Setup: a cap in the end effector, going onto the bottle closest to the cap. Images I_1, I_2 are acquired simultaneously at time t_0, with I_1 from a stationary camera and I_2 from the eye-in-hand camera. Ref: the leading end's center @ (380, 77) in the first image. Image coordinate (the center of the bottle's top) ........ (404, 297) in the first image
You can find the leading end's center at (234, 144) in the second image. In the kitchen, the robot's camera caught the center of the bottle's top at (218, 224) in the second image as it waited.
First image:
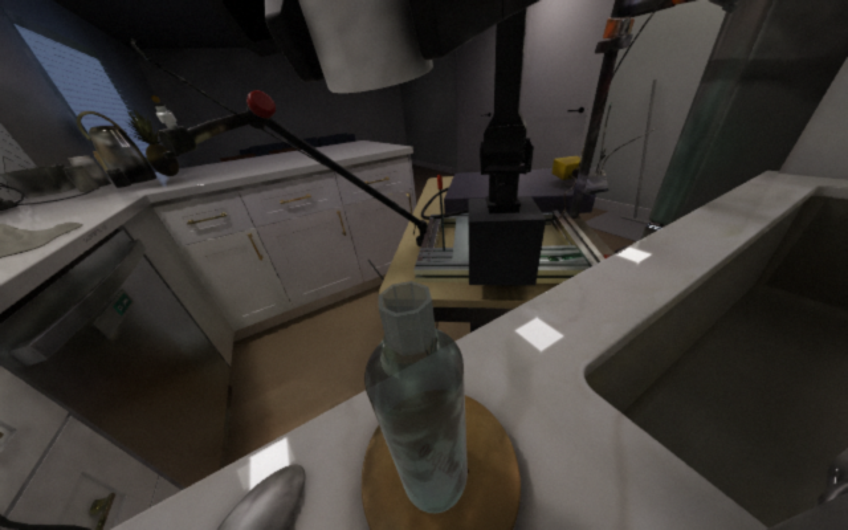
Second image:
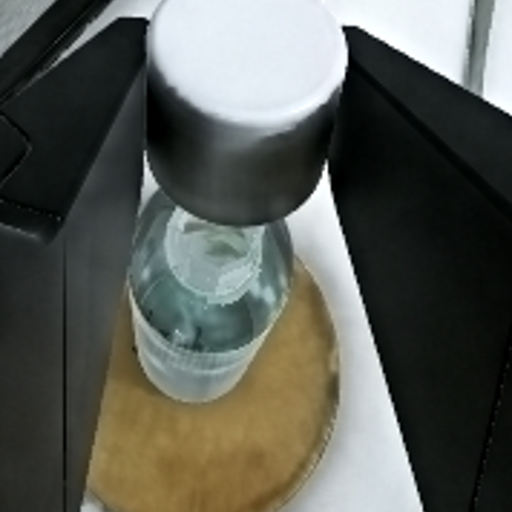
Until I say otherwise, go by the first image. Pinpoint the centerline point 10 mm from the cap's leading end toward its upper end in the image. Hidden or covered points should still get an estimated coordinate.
(366, 14)
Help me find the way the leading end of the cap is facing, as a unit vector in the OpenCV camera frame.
[0.15, 0.69, 0.70]
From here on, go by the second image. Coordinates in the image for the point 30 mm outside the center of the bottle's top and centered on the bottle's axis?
(229, 175)
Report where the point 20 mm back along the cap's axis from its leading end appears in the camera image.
(245, 42)
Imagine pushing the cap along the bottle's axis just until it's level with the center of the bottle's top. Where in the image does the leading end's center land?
(211, 250)
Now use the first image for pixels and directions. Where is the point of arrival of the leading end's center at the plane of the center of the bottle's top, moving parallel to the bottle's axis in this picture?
(412, 288)
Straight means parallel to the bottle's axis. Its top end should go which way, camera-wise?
Away from the camera.
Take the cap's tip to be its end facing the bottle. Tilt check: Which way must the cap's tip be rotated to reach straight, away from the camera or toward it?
The tip must be rotated 13.1° toward the camera.
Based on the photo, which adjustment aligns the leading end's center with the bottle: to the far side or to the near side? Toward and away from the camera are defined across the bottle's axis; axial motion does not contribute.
near side
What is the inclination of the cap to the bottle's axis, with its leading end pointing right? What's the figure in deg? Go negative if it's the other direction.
5.3
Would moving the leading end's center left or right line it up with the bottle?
left
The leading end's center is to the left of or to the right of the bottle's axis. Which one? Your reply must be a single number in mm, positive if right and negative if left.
3
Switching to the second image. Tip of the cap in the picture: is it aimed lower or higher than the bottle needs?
lower
